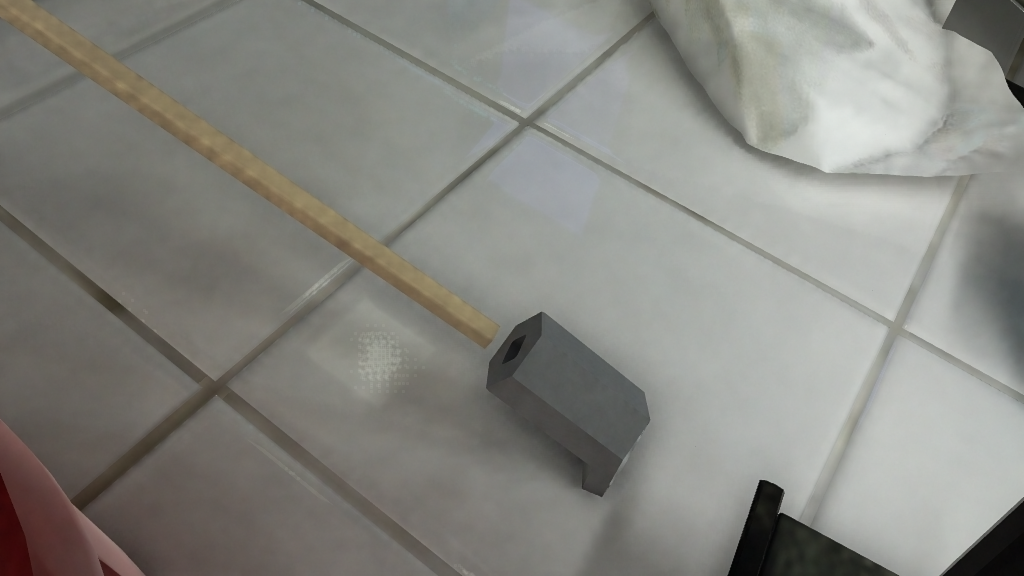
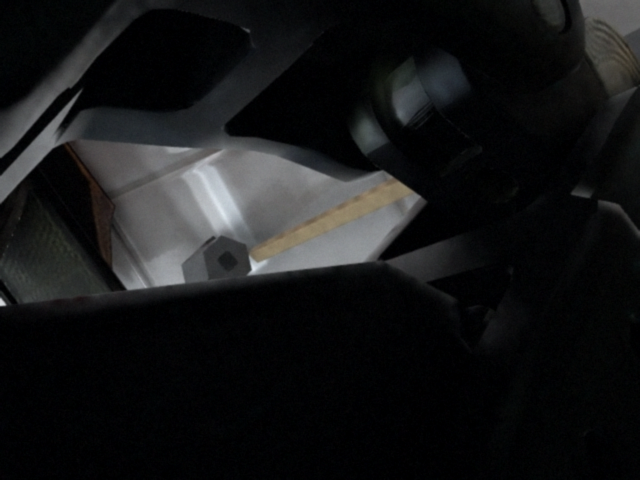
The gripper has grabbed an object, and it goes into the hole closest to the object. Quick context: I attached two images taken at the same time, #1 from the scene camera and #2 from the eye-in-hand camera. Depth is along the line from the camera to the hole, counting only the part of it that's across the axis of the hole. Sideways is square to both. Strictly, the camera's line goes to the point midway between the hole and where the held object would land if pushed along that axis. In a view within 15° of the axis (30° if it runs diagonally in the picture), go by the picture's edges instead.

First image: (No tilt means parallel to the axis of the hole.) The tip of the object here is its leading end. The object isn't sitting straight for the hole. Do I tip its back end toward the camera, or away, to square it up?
Toward
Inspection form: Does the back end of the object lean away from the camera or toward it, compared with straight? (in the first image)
The back end leans 9° away from the camera.
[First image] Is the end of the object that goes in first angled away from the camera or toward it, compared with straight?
toward
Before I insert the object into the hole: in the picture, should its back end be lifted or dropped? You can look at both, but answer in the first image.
Lifted
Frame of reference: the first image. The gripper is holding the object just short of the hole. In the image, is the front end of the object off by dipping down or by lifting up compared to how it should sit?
up
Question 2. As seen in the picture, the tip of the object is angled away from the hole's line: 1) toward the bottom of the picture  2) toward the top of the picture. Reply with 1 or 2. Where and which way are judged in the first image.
2
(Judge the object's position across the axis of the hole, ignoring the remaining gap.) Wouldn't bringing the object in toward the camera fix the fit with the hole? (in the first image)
Yes
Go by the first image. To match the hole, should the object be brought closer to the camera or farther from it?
Closer
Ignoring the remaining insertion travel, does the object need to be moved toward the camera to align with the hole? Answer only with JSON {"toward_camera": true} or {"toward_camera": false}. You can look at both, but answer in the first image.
{"toward_camera": true}
